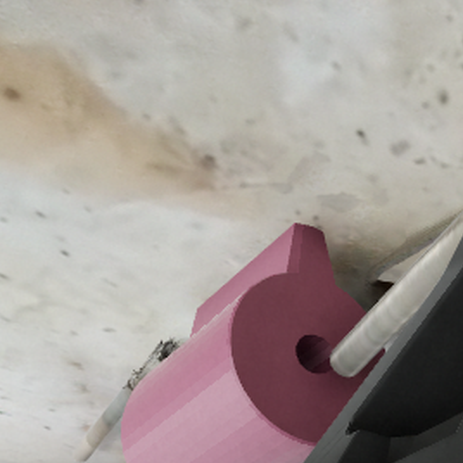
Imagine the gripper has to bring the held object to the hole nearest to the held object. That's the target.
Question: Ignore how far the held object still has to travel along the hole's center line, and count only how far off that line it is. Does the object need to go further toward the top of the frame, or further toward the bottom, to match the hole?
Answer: Further toward the top

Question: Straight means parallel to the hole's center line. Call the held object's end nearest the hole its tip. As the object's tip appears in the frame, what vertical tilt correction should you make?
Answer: Tip tilted up

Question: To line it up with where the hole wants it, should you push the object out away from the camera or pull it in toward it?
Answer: Pull in

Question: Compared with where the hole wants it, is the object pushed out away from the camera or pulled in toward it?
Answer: Pushed out
